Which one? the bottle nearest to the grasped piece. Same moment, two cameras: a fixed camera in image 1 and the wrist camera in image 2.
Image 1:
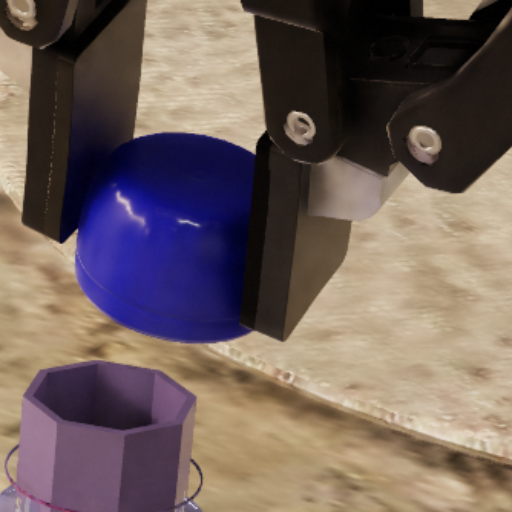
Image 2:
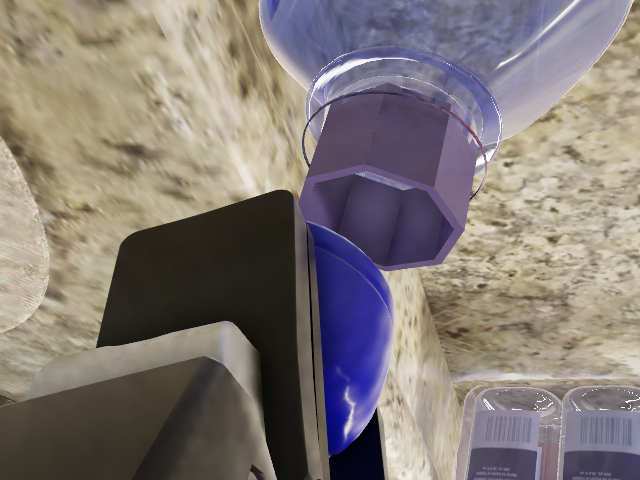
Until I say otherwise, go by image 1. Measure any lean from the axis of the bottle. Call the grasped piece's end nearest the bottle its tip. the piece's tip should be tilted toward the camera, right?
yes
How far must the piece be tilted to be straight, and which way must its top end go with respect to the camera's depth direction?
9 degrees, top end away from the camera
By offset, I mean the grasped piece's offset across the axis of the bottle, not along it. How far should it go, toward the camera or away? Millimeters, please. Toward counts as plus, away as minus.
+5.8 mm
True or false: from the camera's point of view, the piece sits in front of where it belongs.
False
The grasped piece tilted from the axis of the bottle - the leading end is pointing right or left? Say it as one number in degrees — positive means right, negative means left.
-6
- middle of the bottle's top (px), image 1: x=110, y=396
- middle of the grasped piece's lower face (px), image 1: x=174, y=289
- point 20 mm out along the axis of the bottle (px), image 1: x=121, y=274
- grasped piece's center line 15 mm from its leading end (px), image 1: x=192, y=205
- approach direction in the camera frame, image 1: [-0.08, 0.91, 0.41]
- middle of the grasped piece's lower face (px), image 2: x=286, y=289
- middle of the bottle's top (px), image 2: x=376, y=222
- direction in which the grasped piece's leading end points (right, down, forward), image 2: [0.21, -0.69, 0.69]
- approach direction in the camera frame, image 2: [0.24, -0.80, 0.55]
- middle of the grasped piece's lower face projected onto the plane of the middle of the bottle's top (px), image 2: x=314, y=202
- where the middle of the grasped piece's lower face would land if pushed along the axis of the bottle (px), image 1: x=165, y=385
